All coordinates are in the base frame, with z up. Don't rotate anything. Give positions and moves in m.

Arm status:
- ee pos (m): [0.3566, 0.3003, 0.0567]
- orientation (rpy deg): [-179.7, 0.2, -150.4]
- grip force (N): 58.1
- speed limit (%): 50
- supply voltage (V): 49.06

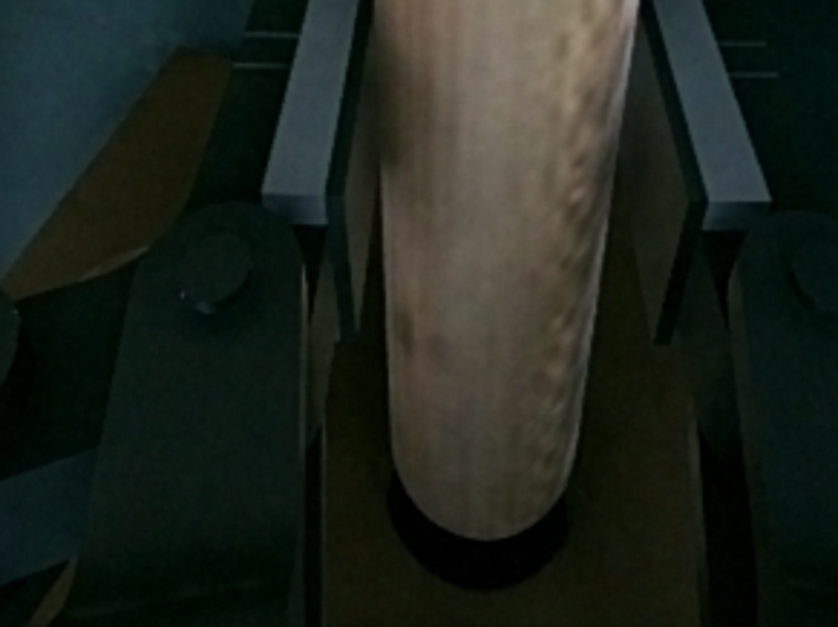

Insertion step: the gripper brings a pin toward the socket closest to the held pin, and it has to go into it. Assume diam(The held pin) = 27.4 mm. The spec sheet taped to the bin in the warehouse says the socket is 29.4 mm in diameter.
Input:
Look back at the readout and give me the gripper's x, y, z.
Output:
[0.3566, 0.3003, 0.0567]
